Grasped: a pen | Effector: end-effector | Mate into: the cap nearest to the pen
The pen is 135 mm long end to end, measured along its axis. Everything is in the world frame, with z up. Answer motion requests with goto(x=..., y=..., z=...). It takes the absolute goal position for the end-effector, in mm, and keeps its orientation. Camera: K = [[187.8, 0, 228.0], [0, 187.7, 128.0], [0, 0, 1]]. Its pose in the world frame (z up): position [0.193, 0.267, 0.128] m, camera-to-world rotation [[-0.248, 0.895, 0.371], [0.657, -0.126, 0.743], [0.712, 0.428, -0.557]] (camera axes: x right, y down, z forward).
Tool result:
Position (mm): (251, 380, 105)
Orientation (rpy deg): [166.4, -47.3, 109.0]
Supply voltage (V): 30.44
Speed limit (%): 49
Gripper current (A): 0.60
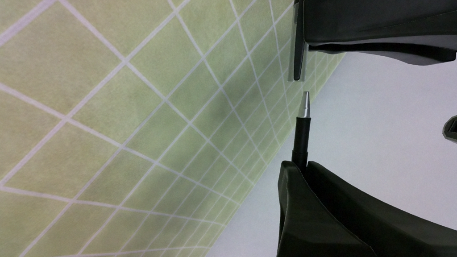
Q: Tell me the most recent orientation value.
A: [166.4, -47.3, 109.0]
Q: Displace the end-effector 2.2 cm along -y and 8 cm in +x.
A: goto(x=331, y=358, z=105)
